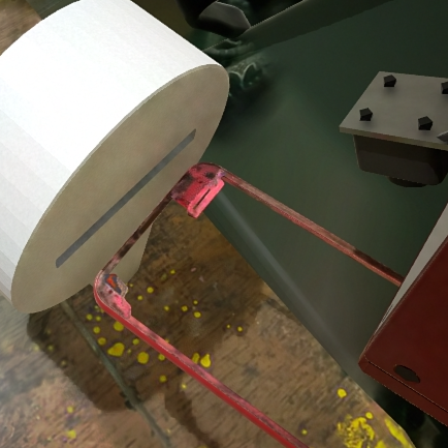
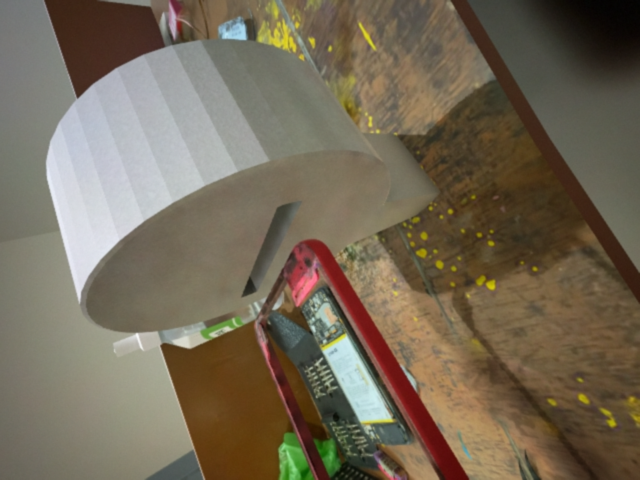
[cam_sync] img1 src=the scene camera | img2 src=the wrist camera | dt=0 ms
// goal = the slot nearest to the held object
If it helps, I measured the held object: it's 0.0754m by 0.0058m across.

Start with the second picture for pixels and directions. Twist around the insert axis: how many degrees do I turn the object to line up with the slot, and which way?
5°, counterclockwise
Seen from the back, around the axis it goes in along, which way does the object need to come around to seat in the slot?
Counterclockwise
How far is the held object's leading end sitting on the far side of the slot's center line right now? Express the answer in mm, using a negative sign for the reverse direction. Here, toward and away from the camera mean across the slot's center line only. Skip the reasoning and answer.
3.2
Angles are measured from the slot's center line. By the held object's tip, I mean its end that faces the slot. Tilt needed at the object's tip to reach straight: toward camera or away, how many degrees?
Toward, 7°
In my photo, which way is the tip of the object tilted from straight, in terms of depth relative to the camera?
Away from the camera
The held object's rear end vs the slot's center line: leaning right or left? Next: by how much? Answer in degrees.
1° left
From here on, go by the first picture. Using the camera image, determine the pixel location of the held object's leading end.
[145, 220]
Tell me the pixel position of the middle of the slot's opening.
[129, 195]
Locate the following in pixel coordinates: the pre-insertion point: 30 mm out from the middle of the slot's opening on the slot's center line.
[188, 246]
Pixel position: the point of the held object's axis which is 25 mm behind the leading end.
[200, 257]
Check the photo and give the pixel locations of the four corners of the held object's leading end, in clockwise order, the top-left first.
[194, 160], [192, 168], [90, 287], [90, 280]
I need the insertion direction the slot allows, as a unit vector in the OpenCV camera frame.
[-0.71, -0.60, 0.36]
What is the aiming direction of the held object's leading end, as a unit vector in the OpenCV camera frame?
[-0.78, -0.50, 0.37]
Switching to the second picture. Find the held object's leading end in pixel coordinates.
[276, 286]
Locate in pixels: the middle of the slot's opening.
[264, 260]
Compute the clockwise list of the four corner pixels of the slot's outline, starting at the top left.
[277, 205], [303, 199], [257, 291], [240, 298]
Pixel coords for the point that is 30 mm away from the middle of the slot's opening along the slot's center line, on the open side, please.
[298, 327]
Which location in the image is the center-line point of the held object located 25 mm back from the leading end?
[304, 343]
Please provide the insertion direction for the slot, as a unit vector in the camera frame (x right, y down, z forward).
[-0.48, -0.82, 0.31]
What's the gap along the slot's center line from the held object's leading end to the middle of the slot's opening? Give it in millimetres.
11.3 mm
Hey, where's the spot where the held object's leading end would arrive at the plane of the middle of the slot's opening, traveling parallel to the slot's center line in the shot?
[265, 263]
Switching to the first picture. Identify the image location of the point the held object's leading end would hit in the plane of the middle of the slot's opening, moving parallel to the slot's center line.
[123, 201]
